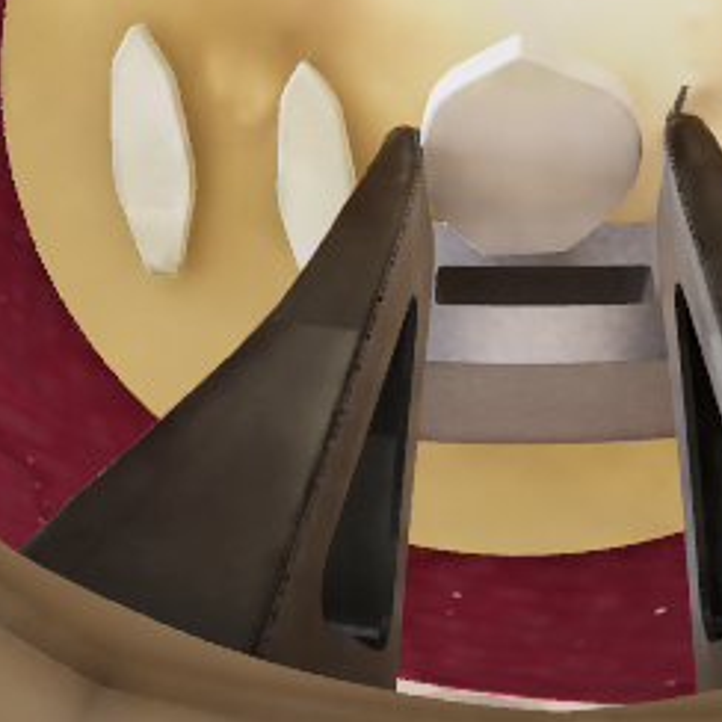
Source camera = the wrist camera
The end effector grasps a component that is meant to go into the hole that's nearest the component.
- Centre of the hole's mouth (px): (545, 285)
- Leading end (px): (522, 246)
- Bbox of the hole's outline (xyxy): [433, 262, 656, 304]
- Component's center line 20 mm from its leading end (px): (526, 164)
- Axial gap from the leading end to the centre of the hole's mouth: 2.0 mm
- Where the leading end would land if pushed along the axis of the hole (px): (522, 253)
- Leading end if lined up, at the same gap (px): (545, 279)
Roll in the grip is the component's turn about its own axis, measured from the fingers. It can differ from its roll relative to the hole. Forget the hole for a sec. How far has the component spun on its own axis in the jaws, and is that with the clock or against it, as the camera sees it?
2.6 degrees against the clock
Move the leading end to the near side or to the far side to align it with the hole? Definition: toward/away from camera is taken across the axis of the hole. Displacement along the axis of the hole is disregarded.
Near side
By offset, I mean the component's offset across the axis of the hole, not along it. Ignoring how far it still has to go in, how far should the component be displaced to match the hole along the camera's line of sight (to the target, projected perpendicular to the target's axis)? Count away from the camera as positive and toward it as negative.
-5.0 mm
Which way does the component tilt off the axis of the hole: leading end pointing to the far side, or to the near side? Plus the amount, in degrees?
0.6° to the far side
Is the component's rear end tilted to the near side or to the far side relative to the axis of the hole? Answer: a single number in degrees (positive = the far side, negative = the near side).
-0.6
